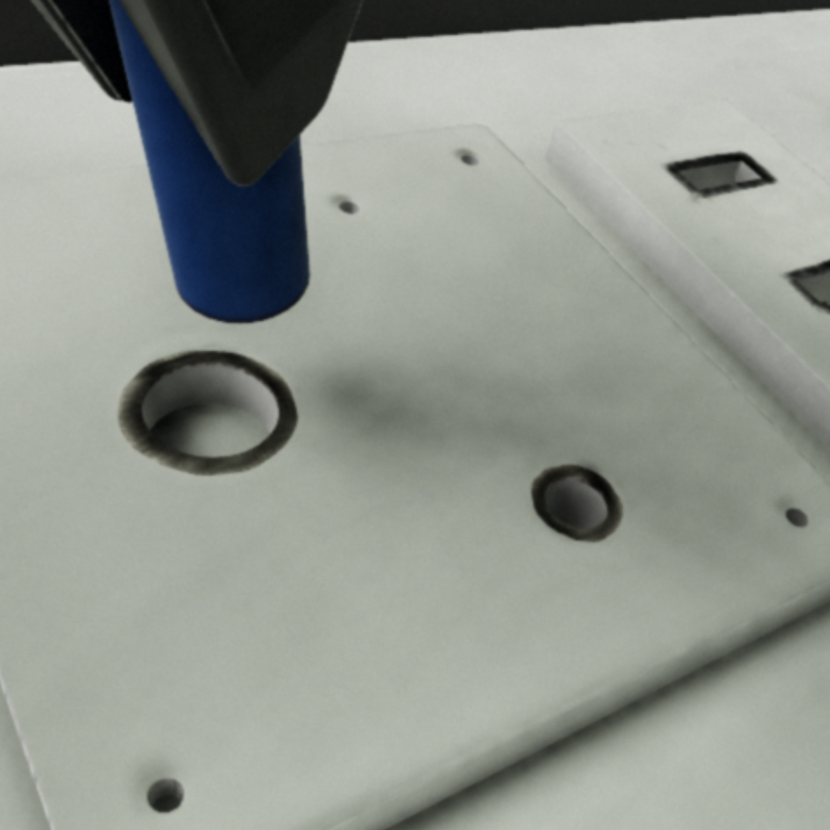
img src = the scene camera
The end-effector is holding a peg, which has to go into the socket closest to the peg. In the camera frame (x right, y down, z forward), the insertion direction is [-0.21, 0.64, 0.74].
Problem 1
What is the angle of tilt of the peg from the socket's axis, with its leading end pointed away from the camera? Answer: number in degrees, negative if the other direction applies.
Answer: 6

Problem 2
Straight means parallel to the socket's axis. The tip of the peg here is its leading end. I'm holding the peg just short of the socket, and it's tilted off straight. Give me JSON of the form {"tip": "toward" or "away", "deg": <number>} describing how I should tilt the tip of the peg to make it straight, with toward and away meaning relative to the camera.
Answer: {"tip": "toward", "deg": 6}

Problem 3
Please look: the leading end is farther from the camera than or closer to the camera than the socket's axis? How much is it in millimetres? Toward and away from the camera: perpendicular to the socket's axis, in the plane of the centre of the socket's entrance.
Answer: Farther, 3 mm

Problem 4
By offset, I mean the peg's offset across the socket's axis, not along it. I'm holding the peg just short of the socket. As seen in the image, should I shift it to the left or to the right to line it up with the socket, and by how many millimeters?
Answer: To the left, 3 mm

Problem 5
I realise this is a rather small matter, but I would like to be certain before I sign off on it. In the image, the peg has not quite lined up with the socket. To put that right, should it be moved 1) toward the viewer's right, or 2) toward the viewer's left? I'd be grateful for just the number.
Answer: 2
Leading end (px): (243, 277)
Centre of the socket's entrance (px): (211, 407)
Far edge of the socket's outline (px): (213, 361)
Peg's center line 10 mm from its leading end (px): (233, 211)
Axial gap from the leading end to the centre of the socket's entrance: 19 mm
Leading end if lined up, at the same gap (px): (212, 293)
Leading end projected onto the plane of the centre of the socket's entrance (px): (238, 390)
